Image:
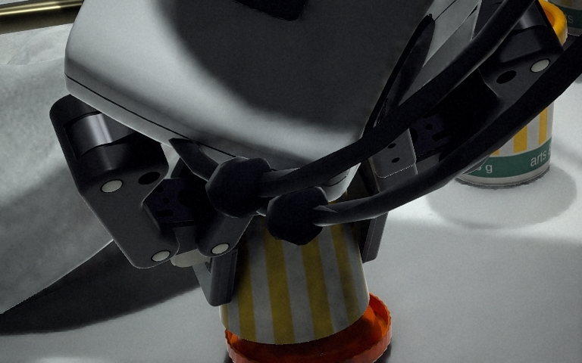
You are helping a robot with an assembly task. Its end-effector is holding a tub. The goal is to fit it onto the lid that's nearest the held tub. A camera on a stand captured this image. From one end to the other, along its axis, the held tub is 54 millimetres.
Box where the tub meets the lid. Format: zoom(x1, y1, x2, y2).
zoom(180, 113, 430, 363)
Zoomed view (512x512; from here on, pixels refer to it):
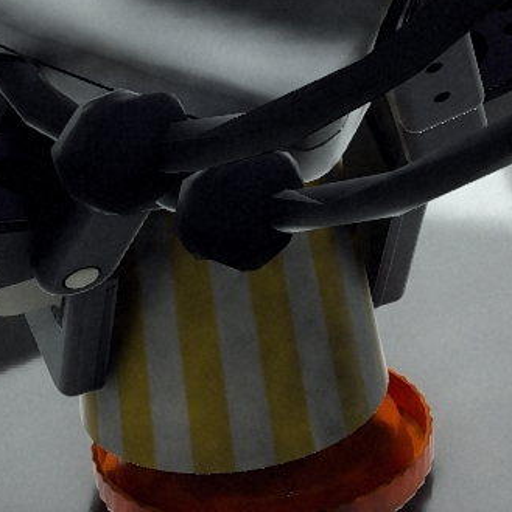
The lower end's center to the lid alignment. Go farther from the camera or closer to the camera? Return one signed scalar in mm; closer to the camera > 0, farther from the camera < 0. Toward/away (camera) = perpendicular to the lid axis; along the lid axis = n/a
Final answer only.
-4.6
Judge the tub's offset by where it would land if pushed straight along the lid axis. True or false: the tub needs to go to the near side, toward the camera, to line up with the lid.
False
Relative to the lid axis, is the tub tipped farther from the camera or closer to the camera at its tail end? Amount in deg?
1 deg farther
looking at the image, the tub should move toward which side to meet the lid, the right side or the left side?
the right side
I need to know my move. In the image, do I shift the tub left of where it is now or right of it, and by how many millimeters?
Right of it, 3.5 mm
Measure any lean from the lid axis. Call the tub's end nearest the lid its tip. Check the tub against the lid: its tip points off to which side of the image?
Right
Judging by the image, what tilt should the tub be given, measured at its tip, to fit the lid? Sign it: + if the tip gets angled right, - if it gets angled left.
-2°
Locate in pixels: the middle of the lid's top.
[260, 425]
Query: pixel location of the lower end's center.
[234, 393]
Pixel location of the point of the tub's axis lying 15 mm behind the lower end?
[222, 305]
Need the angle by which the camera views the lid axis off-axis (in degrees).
59
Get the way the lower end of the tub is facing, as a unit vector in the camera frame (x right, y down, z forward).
[0.12, 0.89, 0.44]
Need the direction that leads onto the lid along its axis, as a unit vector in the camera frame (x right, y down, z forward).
[0.09, 0.89, 0.45]
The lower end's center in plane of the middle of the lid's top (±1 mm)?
No
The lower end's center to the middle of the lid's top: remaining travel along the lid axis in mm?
8.7 mm
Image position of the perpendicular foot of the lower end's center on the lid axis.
[255, 375]
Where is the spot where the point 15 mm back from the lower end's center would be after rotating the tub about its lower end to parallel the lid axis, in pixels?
[225, 306]
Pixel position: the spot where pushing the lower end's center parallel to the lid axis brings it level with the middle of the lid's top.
[239, 443]
